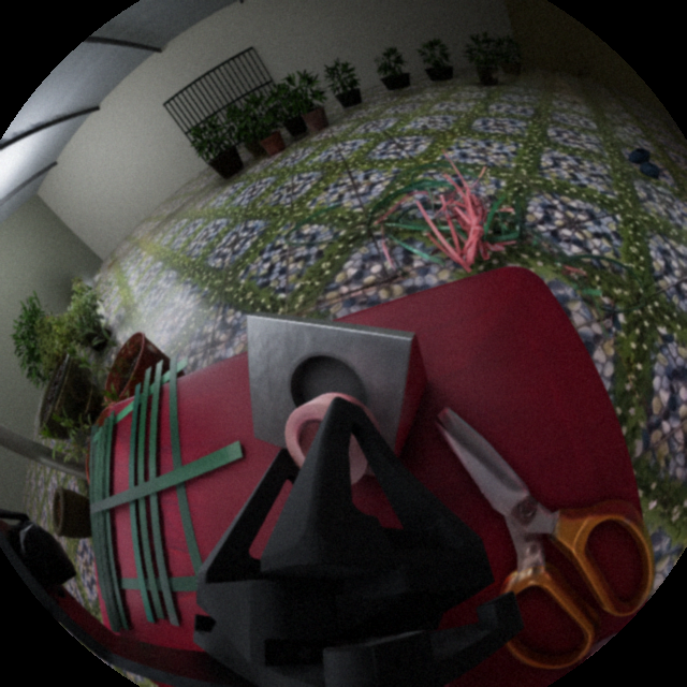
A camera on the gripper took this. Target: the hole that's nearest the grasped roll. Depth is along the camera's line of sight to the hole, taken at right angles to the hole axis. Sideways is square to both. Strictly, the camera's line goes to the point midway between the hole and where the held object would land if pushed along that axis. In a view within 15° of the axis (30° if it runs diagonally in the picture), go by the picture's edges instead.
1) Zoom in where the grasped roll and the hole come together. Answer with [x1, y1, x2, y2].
[260, 300, 470, 510]
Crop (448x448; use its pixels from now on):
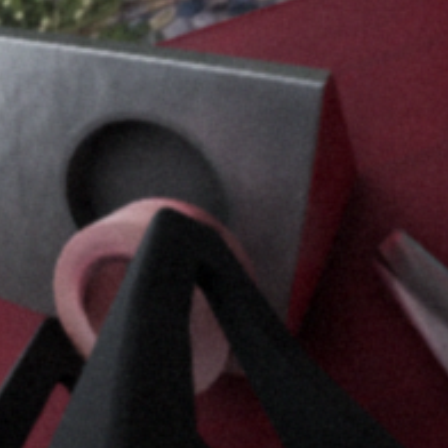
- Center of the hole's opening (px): (142, 204)
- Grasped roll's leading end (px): (172, 285)
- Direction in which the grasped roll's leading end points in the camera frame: [0.45, -0.12, 0.89]
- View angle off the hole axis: 35 deg
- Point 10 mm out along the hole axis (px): (125, 221)
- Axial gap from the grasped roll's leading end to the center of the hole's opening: 14 mm
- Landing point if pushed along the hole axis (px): (191, 258)
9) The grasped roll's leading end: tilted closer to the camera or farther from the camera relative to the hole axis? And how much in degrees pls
2 deg farther
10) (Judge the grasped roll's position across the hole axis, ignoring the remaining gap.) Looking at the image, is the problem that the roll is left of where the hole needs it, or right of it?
It's right of it.
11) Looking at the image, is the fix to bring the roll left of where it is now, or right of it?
The fix is to bring it left.
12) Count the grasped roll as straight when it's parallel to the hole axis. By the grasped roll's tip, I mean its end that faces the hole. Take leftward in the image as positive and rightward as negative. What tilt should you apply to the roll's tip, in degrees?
8°
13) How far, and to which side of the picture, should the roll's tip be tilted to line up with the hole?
8° to the left
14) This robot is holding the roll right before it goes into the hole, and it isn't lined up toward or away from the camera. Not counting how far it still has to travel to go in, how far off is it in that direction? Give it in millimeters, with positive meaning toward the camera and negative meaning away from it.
-3 mm
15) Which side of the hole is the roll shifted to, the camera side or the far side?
The far side, 3 mm.
